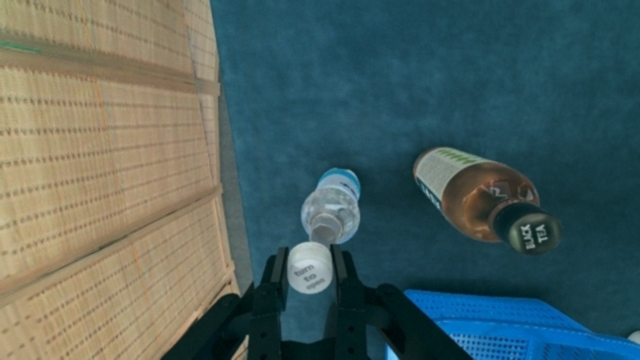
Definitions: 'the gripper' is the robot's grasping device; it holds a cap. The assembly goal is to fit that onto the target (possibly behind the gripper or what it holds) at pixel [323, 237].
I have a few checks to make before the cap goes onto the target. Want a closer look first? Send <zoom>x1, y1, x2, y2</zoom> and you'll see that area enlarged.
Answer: <zoom>260, 190, 360, 290</zoom>
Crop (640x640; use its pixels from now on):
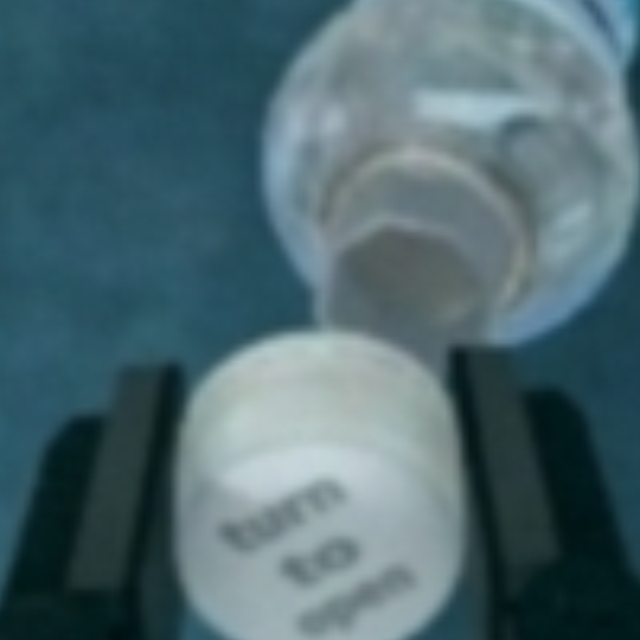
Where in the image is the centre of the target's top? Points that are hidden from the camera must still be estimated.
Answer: (406, 301)
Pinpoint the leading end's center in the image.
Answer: (320, 446)
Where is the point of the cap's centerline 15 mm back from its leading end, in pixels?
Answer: (320, 546)
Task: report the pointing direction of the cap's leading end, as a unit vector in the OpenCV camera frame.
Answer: [-0.04, -0.35, 0.93]
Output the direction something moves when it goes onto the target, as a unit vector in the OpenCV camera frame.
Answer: [0.17, -0.25, 0.95]
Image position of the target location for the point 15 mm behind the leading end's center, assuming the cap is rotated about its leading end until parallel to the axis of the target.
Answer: (288, 532)
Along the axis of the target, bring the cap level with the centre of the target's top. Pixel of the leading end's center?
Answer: (374, 298)
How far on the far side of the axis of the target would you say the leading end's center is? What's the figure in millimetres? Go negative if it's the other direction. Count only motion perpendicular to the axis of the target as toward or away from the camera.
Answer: 1.3
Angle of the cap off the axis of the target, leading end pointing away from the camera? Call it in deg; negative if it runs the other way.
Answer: -2
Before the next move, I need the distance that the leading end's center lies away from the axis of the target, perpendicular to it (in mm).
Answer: 4.3 mm
